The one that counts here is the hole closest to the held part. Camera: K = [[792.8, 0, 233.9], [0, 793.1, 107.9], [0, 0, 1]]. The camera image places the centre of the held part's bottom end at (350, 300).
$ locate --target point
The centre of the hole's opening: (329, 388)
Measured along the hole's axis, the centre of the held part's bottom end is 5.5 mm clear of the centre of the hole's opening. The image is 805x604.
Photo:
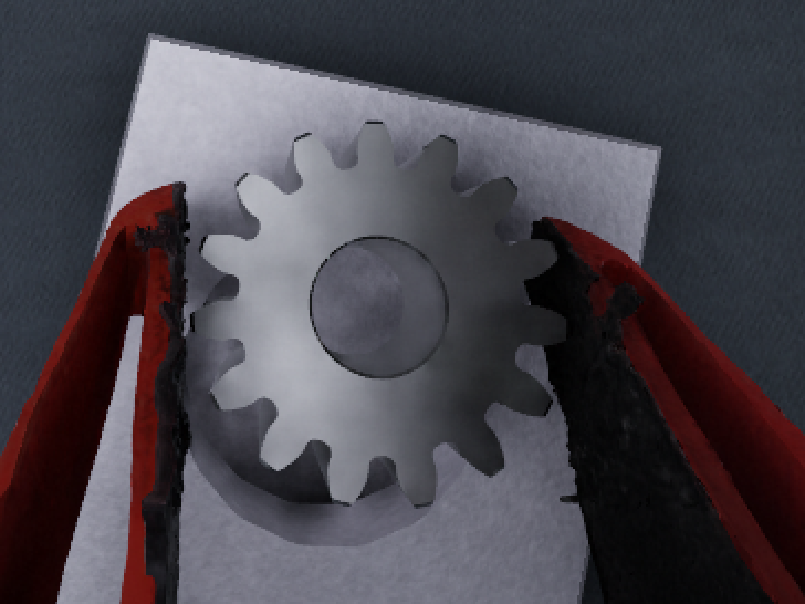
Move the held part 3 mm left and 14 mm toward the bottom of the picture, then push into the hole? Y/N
No. Swing the held part's rear end 7° toward the bottom of the picture, pivoting on its leading end. Then make that move, and slide it straight in.
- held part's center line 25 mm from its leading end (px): (378, 305)
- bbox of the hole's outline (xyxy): [178, 234, 481, 546]
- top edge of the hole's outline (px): (327, 234)
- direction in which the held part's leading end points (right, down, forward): [0.02, 0.21, 0.98]
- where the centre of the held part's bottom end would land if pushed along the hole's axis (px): (346, 294)
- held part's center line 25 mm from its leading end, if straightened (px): (379, 332)
